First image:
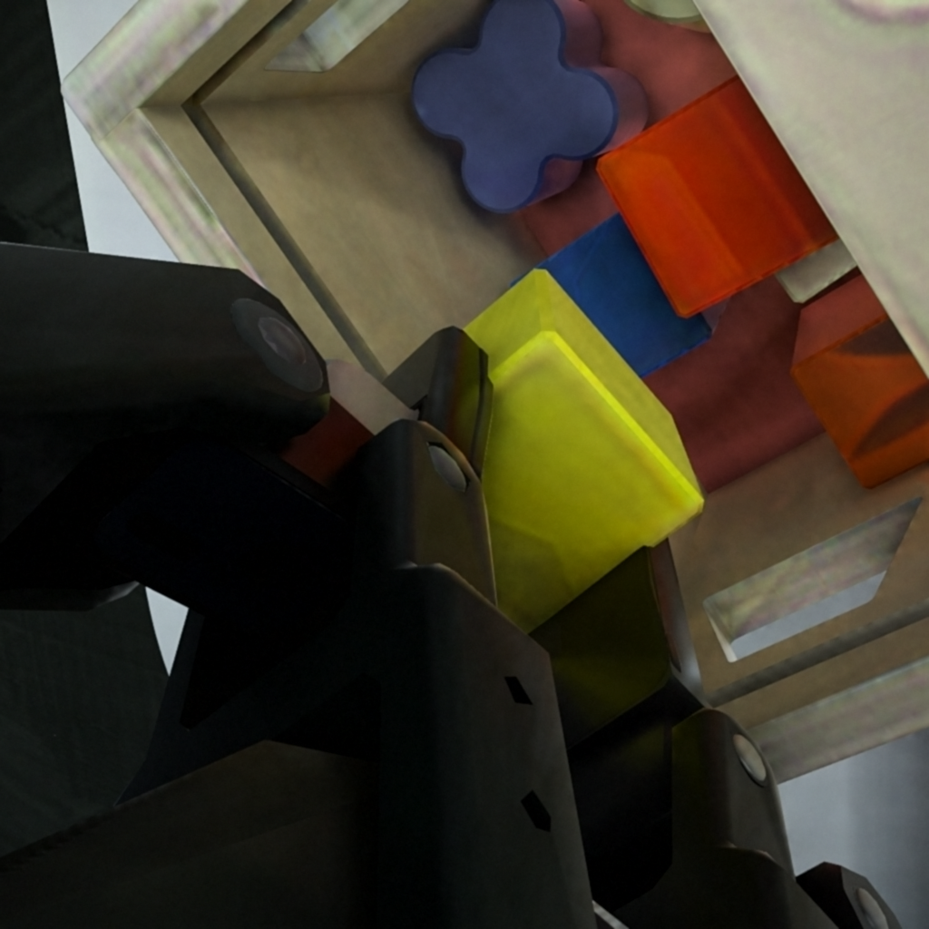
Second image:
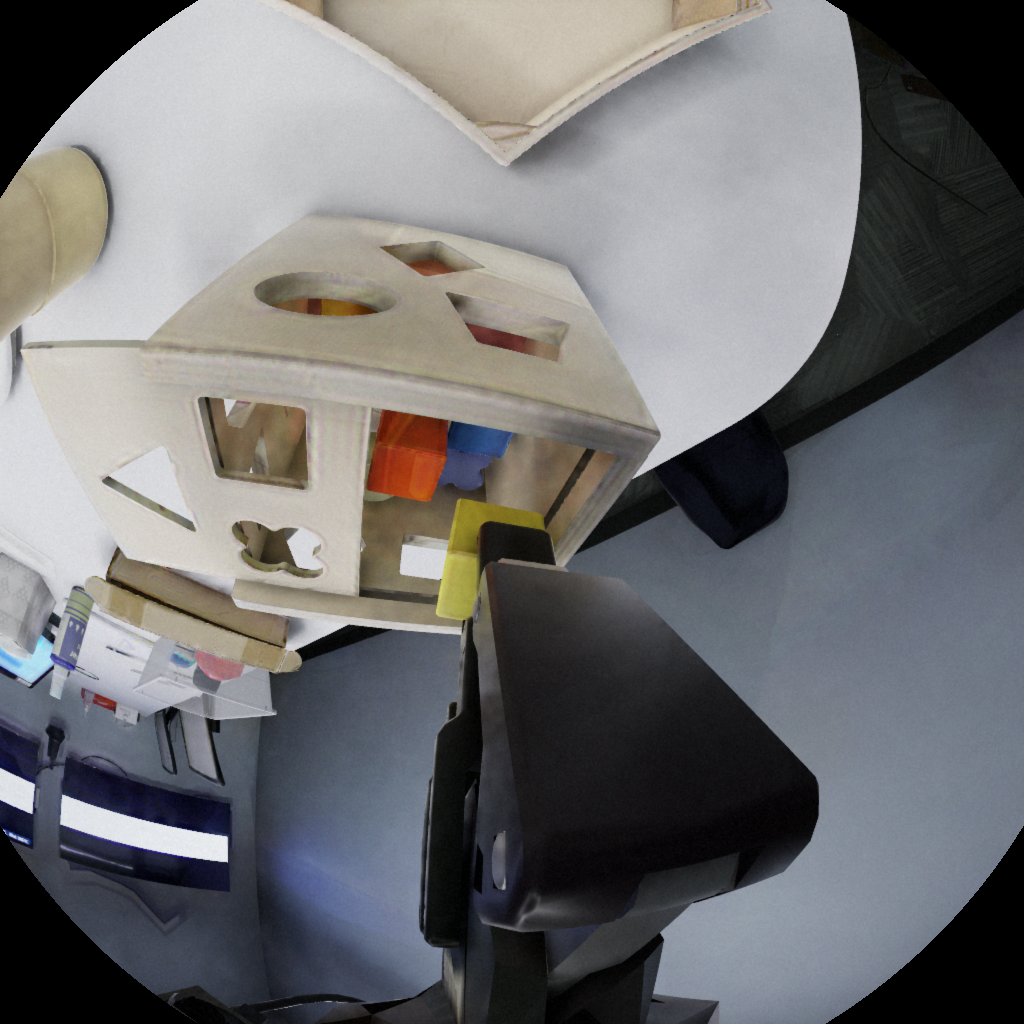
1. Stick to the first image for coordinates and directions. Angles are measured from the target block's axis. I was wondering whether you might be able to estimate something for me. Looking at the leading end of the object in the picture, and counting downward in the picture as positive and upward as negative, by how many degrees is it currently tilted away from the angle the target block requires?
-5°

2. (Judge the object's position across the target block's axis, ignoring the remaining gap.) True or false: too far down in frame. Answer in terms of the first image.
True

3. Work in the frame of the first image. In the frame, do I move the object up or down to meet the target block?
up

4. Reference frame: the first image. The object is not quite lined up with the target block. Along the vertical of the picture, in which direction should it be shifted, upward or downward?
Upward

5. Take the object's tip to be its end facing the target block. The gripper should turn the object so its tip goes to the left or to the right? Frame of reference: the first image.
So the tip goes to the right.

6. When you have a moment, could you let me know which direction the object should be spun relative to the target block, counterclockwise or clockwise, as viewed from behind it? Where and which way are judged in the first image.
Clockwise

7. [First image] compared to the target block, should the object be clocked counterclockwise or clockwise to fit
clockwise

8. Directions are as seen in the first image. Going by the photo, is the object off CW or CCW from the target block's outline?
It's off 5° CCW.
